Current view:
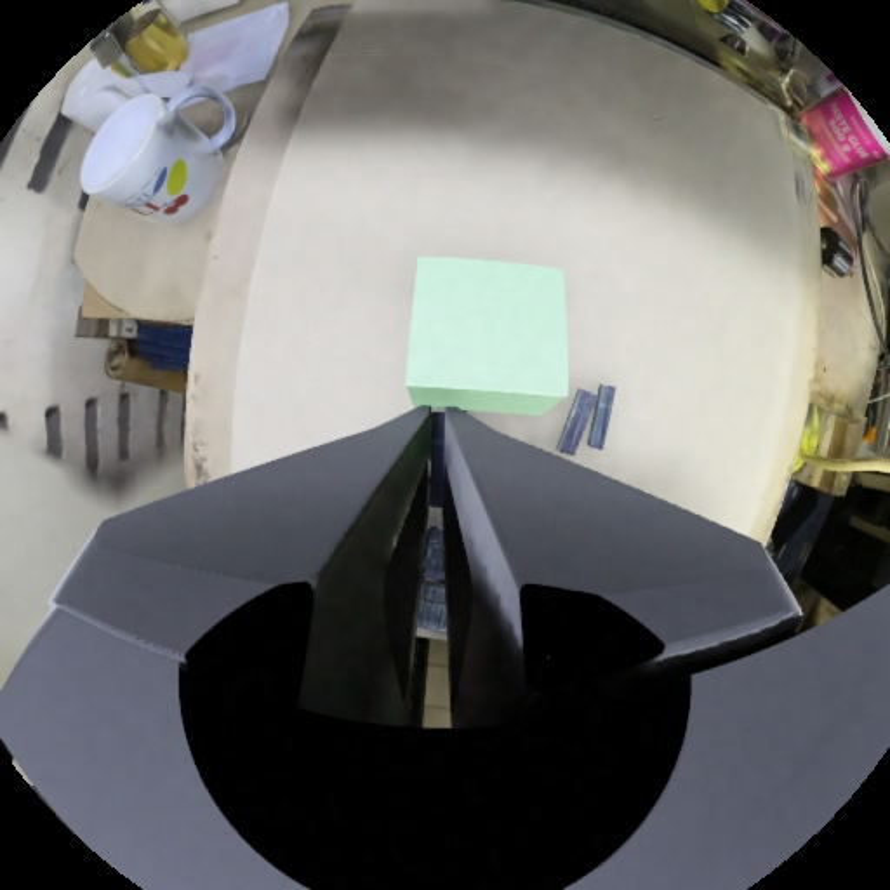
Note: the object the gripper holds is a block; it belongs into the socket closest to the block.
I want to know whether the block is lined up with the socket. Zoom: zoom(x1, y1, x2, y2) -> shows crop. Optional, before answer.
zoom(340, 360, 540, 560)
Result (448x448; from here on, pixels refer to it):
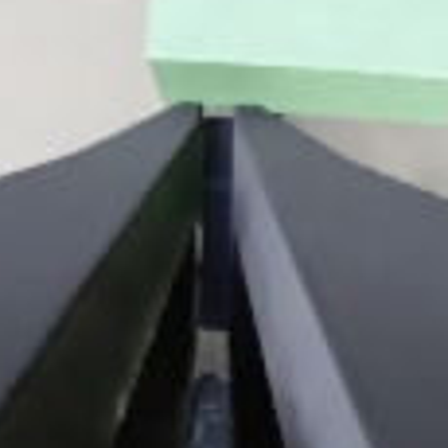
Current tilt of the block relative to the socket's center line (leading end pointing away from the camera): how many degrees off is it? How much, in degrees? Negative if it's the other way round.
1
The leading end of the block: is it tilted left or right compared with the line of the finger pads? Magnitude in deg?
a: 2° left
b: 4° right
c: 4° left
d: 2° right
c
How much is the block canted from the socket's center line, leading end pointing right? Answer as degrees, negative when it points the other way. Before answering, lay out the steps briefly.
Leading end at (218, 121)
20 mm back along its center line: (226, 300)
If it were straight, that would be at (207, 300)
The difference has a component of 19.0 px right
At about 9.1 px/mm, that's 19.0 / 9.1 = 2.1 mm
Its tail end leans asin(2.1 / 20) = 6° that way, so its leading end points left
=> -6
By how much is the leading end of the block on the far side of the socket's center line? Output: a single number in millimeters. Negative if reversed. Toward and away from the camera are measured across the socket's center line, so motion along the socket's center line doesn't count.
-2.8
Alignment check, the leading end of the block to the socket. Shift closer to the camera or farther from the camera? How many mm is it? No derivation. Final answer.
2.8 mm farther
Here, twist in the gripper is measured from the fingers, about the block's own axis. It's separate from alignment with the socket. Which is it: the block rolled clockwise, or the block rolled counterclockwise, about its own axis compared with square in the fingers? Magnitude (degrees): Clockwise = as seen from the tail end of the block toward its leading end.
Hard to tell from this view: somewhere between 16° clockwise and 24° counterclockwise. A closer look or another angle would help.
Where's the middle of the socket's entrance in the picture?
(221, 98)
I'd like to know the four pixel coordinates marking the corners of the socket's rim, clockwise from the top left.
(195, 92), (247, 95), (246, 105), (197, 102)
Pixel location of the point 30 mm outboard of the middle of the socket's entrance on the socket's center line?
(205, 359)
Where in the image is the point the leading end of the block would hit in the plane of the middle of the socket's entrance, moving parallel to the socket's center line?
(220, 93)
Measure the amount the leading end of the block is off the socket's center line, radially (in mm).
2.8
